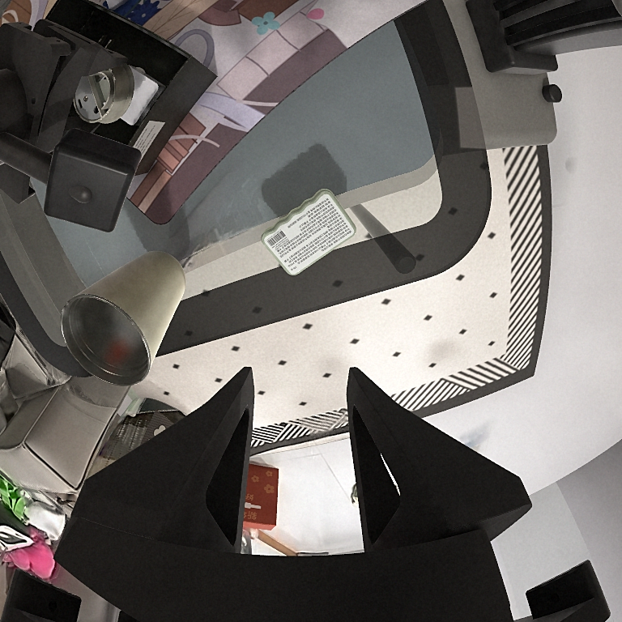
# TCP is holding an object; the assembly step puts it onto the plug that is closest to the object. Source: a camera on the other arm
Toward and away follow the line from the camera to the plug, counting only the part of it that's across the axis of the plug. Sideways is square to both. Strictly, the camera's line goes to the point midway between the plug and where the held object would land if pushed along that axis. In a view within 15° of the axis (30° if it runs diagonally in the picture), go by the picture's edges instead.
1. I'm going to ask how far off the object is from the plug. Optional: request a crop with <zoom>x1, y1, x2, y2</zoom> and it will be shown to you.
<zoom>60, 40, 180, 160</zoom>
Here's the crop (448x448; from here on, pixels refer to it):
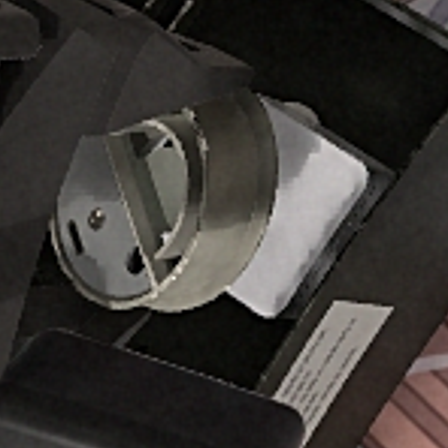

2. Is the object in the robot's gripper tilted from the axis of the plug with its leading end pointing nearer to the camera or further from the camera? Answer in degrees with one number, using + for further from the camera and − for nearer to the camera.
-5

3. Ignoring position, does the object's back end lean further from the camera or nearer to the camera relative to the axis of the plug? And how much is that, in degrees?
5 degrees further

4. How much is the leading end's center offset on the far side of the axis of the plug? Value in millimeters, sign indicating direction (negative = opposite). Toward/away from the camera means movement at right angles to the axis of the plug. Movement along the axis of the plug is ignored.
-2

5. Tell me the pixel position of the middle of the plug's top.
(250, 199)

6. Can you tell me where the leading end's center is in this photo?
(182, 188)

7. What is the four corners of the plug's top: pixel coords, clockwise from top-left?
(232, 79), (378, 171), (274, 327), (136, 231)

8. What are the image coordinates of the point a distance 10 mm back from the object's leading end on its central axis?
(151, 192)

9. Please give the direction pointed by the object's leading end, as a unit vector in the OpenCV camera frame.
[0.14, -0.63, 0.77]

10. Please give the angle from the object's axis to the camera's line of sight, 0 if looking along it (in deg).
43

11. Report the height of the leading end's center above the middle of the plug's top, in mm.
33

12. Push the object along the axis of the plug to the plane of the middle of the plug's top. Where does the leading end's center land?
(256, 203)

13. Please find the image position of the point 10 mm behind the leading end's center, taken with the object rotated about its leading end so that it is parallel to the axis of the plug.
(157, 183)
